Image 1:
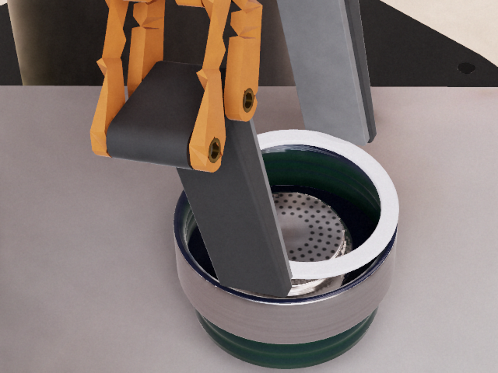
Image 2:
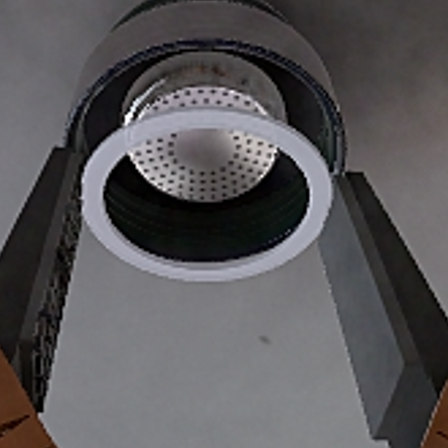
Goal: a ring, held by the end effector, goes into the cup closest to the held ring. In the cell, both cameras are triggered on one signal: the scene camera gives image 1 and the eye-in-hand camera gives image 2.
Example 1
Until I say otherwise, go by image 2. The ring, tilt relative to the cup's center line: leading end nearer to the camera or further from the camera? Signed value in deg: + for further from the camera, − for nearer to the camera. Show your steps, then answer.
Leading end at (206, 201)
10 mm back along its center line: (206, 234)
If it were straight, that would be at (207, 231)
The difference has a component of 2.9 px further from the camera
At about 3.18 px/mm, that's 2.9 / 3.18 = 0.9 mm
Its back end leans asin(0.9 / 10) = 5° that way, so its leading end points nearer to the camera
Answer: -5
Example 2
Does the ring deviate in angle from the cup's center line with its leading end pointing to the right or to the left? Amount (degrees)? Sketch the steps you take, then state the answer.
Leading end at (206, 201)
10 mm back along its center line: (206, 234)
If it were straight, that would be at (207, 231)
The difference has a component of 1.1 px to the left
At about 4.48 px/mm, that's 1.1 / 4.48 = 0.2 mm
Its back end leans asin(0.2 / 10) = 1° that way, so its leading end points to the right
Answer: Right, 1°
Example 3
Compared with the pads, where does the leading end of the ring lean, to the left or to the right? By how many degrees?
Can't tell exactly from this view: somewhere between 35° left and 39° right. I'd look again from closer, or from another side.
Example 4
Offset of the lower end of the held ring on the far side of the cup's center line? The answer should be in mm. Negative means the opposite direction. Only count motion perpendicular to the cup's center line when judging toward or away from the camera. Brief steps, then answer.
Image 2: leading end at (206, 201), cup at (204, 165)
Image 1: leading end at (300, 202), cup at (285, 217)
Let g be the gap along the axis, d the offset away from image 2's camera, and s the offset to the right in image 2
s ≈ 0.1 mm
In image 2 it looks 8.3 mm out along the axis: 0.63 g + 0.77 d = 8.3
In image 1 it looks 4.2 mm out along the axis: 0.69 g - 0.19 d + 0.7 s = 4.2
Solving: g = 7.3 mm, d = 4.8 mm
Answer: +4.8
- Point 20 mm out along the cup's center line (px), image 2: (206, 224)
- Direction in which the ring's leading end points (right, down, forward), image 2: [0.03, -0.64, 0.77]
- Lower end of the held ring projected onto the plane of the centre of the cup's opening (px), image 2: (205, 180)
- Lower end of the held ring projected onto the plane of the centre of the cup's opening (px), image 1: (300, 219)
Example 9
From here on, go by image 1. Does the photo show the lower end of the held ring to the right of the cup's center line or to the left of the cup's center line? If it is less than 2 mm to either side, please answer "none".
Right
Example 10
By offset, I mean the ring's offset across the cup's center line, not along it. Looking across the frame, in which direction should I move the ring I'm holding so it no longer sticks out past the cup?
To the left.
